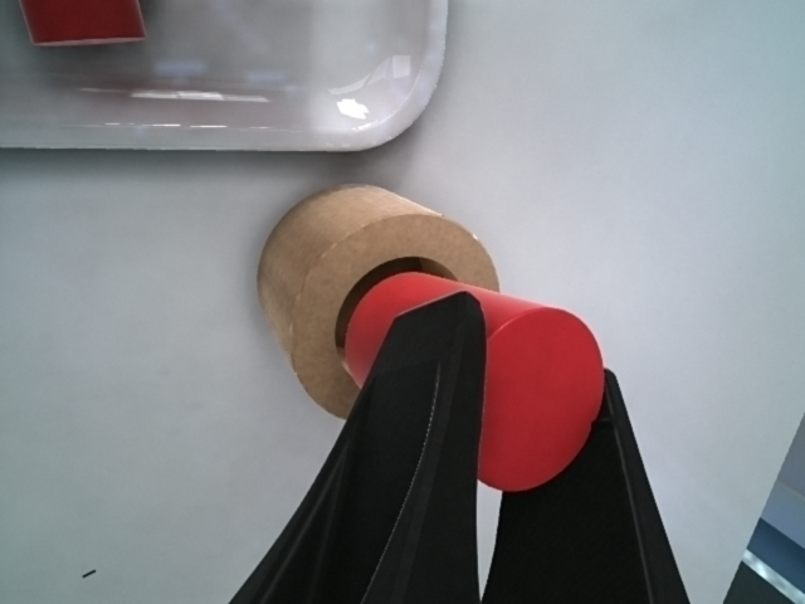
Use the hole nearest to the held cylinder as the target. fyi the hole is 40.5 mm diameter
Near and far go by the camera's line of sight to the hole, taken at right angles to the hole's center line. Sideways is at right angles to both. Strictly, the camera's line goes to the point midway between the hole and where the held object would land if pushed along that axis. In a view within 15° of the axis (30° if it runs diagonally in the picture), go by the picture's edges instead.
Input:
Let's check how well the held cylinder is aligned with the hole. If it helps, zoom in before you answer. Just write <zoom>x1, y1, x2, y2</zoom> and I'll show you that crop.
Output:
<zoom>180, 150, 630, 600</zoom>
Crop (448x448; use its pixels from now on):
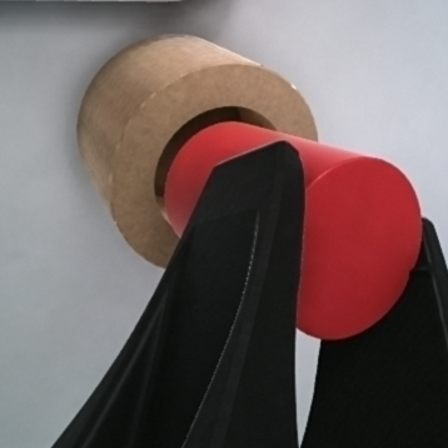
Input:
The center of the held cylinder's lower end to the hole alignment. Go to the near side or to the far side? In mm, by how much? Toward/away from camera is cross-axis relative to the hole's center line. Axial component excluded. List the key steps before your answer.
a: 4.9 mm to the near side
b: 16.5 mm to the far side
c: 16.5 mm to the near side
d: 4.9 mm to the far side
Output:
Leading end at [226, 188], hole at [222, 175]
Gap along the axis ≈ 12.6 mm
Pushed straight in, it lands at [207, 170]
Its miss has a component of 14.6 px to the near side
Scale that way ≈ 2.98 px/mm
Offset = 14.6 / 2.98 = 4.9 mm
Answer: d
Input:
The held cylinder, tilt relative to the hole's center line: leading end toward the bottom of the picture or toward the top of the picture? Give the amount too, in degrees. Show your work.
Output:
Leading end at [226, 188]
30 mm back along its center line: [294, 221]
If it were straight, that would be at [284, 244]
The difference has a component of 23.1 px toward the top of the picture
At about 4.69 px/mm, that's 23.1 / 4.69 = 4.9 mm
Its tail end leans asin(4.9 / 30) = 9° that way, so its leading end points toward the bottom of the picture
Answer: 9 deg down
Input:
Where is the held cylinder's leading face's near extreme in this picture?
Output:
[180, 147]
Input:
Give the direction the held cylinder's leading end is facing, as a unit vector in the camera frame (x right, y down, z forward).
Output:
[-0.47, -0.18, 0.86]
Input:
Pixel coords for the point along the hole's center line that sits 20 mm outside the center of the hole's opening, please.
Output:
[255, 205]
